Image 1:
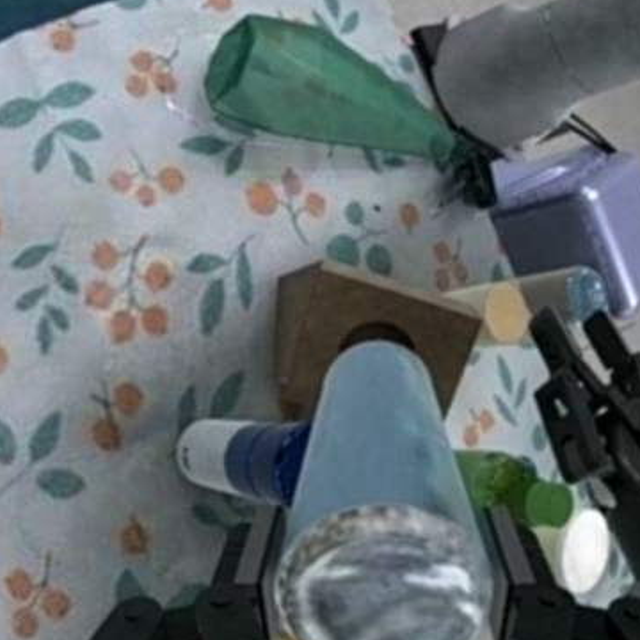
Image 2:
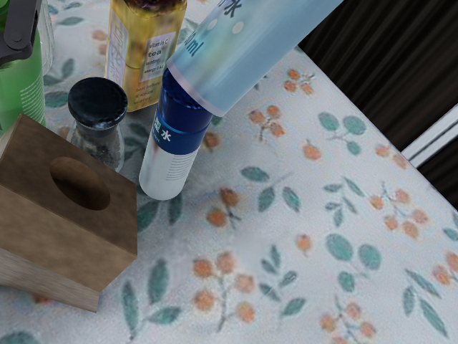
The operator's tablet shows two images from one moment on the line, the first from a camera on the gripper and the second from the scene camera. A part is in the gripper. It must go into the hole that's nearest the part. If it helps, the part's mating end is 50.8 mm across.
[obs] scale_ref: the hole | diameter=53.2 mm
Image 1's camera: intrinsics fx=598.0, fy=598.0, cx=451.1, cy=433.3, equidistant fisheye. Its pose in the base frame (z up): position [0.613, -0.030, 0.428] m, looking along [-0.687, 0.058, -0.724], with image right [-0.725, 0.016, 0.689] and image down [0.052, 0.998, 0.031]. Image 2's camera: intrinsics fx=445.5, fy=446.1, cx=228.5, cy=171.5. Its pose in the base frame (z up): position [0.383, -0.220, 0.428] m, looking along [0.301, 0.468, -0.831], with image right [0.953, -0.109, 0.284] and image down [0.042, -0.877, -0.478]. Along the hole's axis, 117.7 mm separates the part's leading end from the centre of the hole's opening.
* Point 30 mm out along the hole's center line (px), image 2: (105, 156)
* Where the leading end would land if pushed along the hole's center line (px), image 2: (87, 202)
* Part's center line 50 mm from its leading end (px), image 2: (250, 31)

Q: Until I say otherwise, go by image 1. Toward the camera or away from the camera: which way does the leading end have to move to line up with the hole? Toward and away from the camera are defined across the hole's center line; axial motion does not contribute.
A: Away

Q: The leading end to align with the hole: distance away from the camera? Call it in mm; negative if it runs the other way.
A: 20

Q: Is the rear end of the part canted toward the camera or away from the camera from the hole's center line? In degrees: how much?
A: 0.0 deg
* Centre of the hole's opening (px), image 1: (376, 360)
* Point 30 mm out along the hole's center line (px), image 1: (377, 374)
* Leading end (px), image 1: (377, 393)
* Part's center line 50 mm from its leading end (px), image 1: (378, 439)
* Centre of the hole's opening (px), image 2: (81, 183)
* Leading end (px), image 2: (195, 88)
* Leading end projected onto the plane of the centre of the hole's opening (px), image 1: (375, 330)
